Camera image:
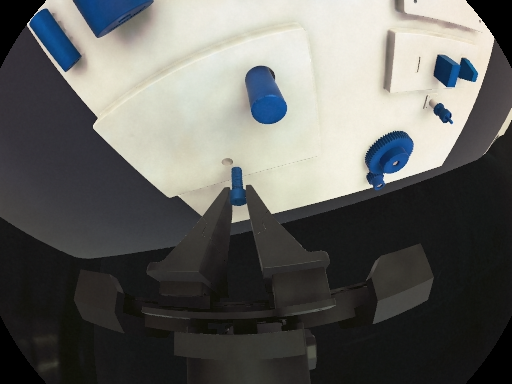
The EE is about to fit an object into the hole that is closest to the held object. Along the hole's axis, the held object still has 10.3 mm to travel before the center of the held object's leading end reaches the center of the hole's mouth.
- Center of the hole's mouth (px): (227,162)
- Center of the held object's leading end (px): (236,169)
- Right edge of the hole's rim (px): (232,161)
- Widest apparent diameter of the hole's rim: 11 px
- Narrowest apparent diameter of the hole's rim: 8 px
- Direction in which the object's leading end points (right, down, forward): [-0.11, -0.86, 0.50]
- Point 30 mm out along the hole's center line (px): (228,193)
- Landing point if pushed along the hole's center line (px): (236,159)
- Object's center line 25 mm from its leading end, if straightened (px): (238,197)

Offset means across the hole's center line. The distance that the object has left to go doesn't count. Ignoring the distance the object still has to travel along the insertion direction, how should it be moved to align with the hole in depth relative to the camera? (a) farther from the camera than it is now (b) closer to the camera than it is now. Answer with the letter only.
a

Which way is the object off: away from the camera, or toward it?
toward

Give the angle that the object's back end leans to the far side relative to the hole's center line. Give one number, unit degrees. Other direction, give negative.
+3
